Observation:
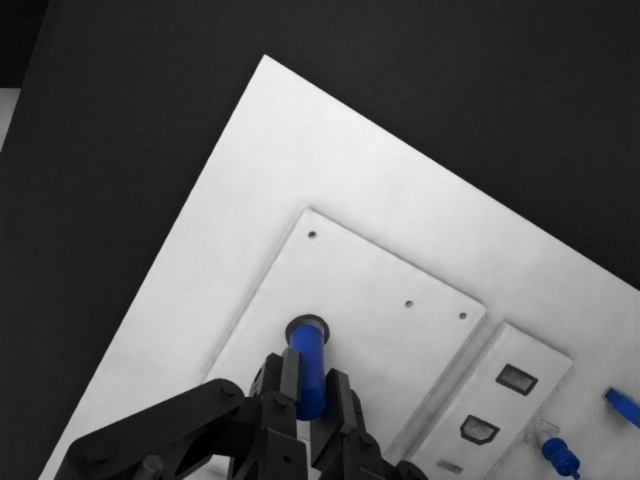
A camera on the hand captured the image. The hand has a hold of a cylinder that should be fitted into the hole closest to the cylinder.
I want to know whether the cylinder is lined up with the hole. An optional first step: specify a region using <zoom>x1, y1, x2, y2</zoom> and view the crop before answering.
<zoom>230, 280, 380, 430</zoom>
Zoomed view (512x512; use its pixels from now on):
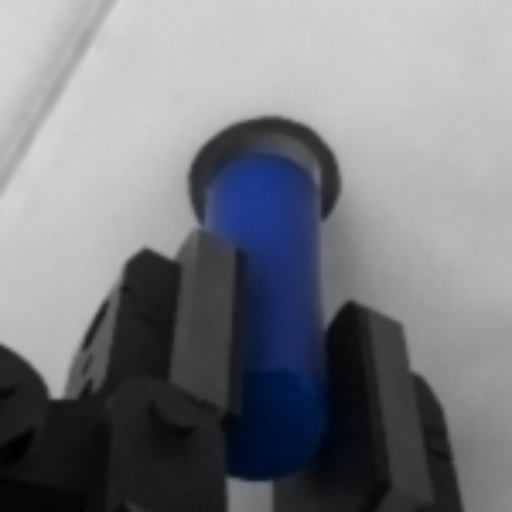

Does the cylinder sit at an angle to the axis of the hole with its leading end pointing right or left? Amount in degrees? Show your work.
Leading end at (263, 202)
30 mm back along its center line: (259, 327)
If it were straight, that would be at (288, 320)
The difference has a component of 29.1 px left
At about 8.0 px/mm, that's 29.1 / 8.0 = 3.6 mm
Its rear end leans asin(3.6 / 30) = 7° that way, so its leading end points right
=> 7 degrees right

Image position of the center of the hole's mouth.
(263, 185)

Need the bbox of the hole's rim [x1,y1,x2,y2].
[204, 132, 321, 237]

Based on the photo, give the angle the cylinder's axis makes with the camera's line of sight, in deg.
31

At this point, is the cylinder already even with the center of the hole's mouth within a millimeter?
no

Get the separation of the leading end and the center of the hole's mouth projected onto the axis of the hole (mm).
4.0

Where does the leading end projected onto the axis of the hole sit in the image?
(266, 199)
